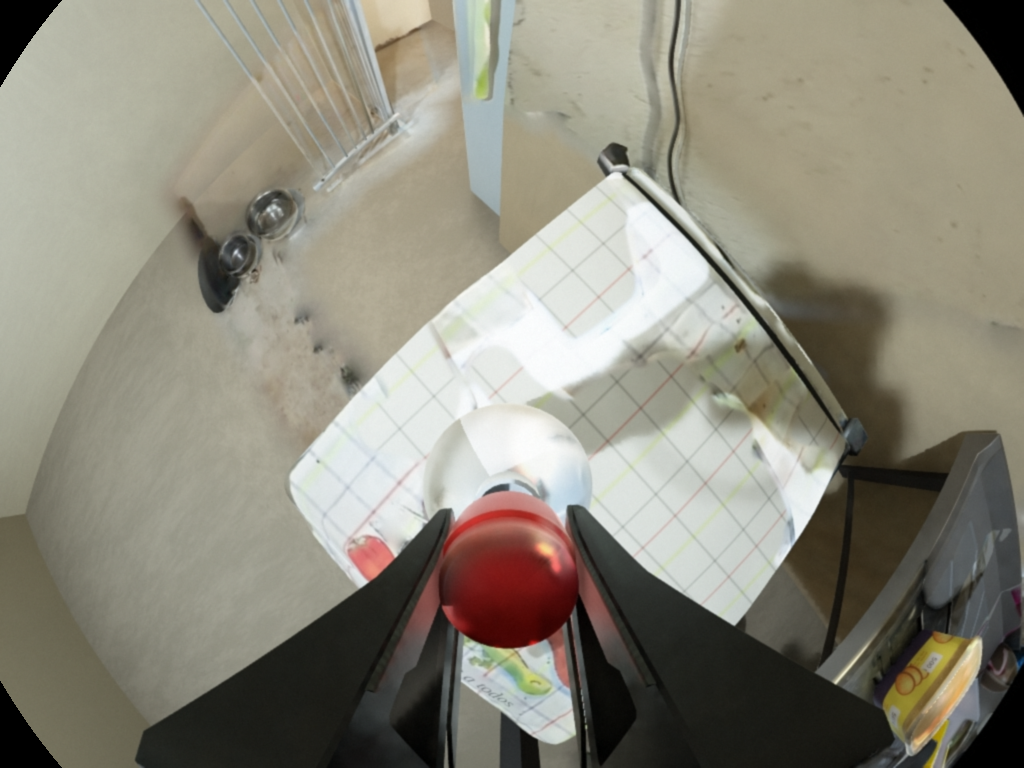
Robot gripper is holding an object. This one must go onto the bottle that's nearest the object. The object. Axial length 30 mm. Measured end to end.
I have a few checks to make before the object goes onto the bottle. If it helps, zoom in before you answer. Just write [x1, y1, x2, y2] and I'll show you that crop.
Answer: [390, 460, 580, 650]
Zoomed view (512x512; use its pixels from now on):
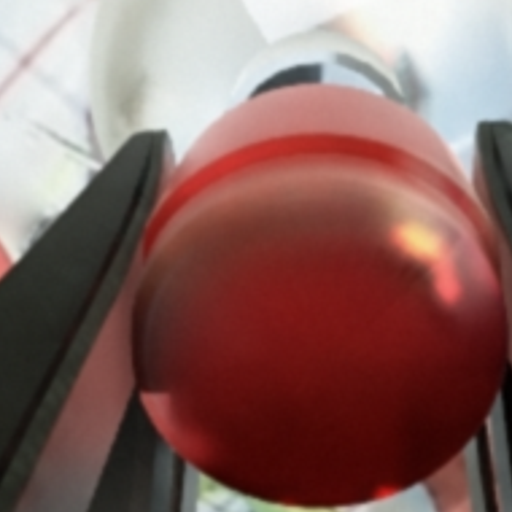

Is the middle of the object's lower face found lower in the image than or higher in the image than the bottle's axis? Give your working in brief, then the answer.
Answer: Leading end at (320, 229), bottle at (317, 144)
Gap along the axis ≈ 26.5 mm
Pushed straight on, it lands at (319, 158)
Its miss has a component of 13.5 px down in the image
Scale that way ≈ 8.35 px/mm
Offset = 13.5 / 8.35 = 1.6 mm
Final answer: Lower

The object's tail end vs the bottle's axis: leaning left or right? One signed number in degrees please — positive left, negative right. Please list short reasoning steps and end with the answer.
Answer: Leading end at (320, 229)
30 mm back along its center line: (320, 364)
If it were straight, that would be at (320, 367)
The difference has a component of 0.5 px left
At about 15.46 px/mm, that's 0.5 / 15.46 = 0.0 mm
Its tail end leans asin(0.0 / 30) = 0° that way
Final answer: 0

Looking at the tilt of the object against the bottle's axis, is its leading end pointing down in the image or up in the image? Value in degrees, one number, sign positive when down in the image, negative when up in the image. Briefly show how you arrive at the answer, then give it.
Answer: Leading end at (320, 229)
30 mm back along its center line: (320, 364)
If it were straight, that would be at (320, 367)
The difference has a component of 2.5 px up in the image
At about 13.36 px/mm, that's 2.5 / 13.36 = 0.2 mm
Its tail end leans asin(0.2 / 30) = 0° that way
Final answer: 0
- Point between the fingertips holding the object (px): (318, 188)
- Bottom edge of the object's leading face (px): (320, 365)
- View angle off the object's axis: 18°
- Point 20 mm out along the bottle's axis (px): (316, 192)
